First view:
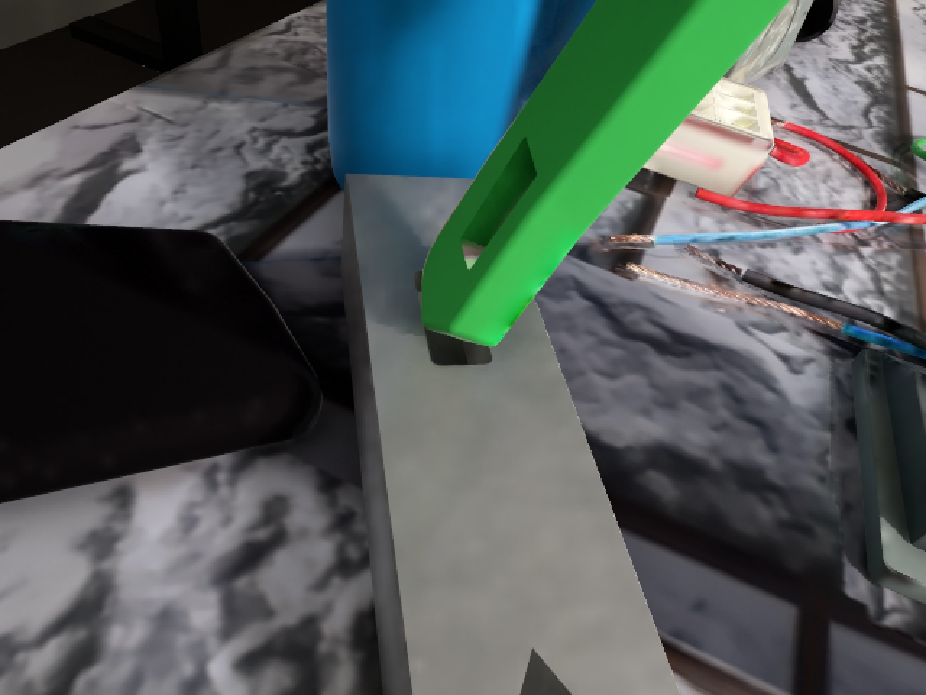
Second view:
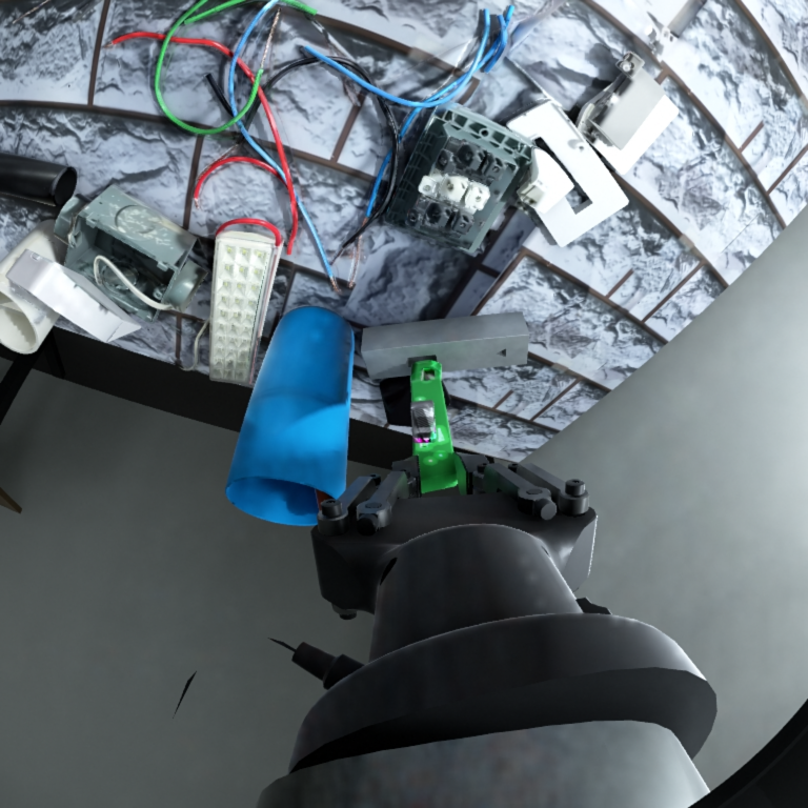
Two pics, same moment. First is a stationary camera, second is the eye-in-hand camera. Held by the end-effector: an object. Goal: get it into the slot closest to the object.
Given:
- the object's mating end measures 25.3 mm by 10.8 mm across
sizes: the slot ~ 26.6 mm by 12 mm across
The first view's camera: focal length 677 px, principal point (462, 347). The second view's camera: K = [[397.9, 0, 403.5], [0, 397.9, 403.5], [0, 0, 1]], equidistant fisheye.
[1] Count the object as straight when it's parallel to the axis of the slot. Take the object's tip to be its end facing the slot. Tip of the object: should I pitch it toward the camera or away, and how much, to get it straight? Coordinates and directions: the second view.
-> Toward, 21°
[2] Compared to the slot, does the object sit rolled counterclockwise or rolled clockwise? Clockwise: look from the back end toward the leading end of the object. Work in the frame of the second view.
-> Clockwise
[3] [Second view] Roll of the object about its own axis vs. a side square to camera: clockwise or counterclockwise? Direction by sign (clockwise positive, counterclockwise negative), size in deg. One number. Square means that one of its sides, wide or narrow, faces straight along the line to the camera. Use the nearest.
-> -1
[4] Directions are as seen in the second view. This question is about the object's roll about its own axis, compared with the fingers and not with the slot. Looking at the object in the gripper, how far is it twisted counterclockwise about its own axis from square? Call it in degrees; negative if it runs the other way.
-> 1
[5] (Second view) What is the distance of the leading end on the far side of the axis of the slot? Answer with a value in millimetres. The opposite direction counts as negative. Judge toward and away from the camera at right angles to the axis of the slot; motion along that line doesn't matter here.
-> 2
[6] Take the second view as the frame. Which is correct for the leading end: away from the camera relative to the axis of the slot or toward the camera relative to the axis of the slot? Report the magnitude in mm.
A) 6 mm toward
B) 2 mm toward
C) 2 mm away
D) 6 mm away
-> C
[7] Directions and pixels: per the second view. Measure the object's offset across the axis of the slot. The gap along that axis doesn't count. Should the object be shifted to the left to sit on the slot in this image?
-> Yes
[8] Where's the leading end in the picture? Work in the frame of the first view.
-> (442, 317)
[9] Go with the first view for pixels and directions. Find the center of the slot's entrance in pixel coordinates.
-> (451, 315)
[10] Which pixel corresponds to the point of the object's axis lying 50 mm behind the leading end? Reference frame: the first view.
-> (607, 99)
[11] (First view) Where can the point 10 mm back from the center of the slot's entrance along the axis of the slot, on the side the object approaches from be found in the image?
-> (459, 277)
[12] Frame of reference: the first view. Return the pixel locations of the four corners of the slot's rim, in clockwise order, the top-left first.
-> (412, 270), (467, 271), (494, 364), (431, 366)
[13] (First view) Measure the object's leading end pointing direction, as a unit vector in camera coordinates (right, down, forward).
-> [-0.51, 0.62, 0.60]
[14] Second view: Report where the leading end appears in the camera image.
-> (425, 365)
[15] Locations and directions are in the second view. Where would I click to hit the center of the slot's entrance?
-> (421, 361)
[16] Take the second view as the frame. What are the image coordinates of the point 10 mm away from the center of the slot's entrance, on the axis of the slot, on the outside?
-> (421, 369)
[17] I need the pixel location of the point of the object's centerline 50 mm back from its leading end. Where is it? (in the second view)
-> (427, 394)
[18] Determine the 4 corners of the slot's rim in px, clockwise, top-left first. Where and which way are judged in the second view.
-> (405, 358), (436, 354), (437, 364), (407, 367)
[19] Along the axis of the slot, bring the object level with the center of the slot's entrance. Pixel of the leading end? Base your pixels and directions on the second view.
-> (425, 362)
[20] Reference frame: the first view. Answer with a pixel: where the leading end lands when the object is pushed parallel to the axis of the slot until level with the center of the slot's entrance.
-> (440, 327)
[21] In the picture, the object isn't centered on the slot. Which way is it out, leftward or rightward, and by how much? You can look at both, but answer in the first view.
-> Leftward, 2 mm
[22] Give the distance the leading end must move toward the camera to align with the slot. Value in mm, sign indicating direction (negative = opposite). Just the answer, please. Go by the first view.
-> -4
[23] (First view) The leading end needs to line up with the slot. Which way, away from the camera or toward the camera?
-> Away
